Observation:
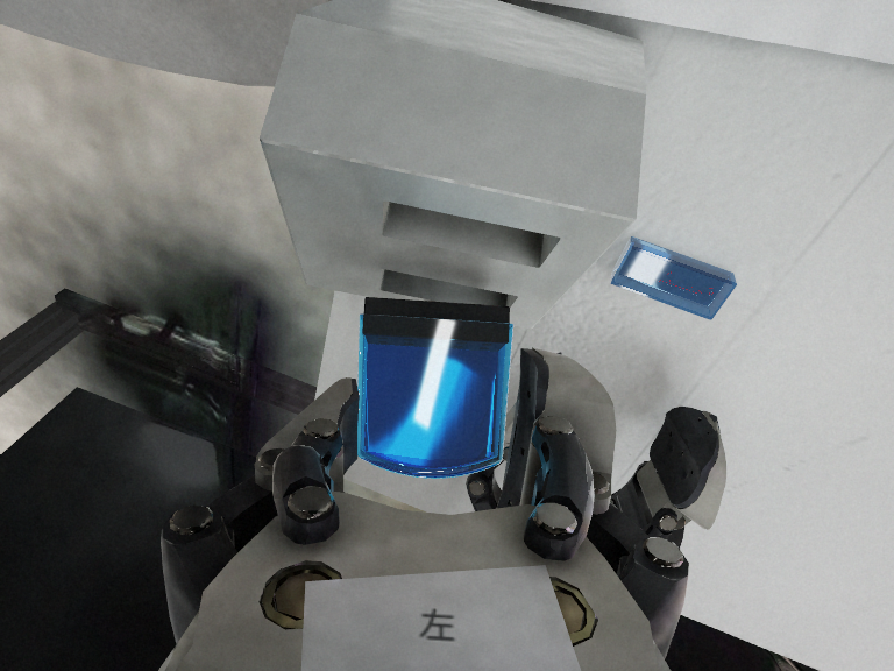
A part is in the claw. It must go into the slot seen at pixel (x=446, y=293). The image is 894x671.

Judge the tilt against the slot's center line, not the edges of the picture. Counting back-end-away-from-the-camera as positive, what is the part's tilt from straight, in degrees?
5.1 degrees

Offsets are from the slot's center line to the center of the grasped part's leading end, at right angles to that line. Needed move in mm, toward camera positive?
-21.2 mm

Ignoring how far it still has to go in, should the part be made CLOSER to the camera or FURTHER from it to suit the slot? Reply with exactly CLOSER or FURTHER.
FURTHER

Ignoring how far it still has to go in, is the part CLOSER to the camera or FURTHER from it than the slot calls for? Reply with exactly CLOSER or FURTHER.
CLOSER

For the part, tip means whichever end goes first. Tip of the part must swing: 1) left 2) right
2

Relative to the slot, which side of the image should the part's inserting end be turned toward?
Right

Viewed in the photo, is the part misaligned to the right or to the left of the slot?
Left

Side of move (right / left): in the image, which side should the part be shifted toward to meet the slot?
Right

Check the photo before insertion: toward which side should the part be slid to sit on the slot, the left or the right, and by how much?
The right, 2.7 mm
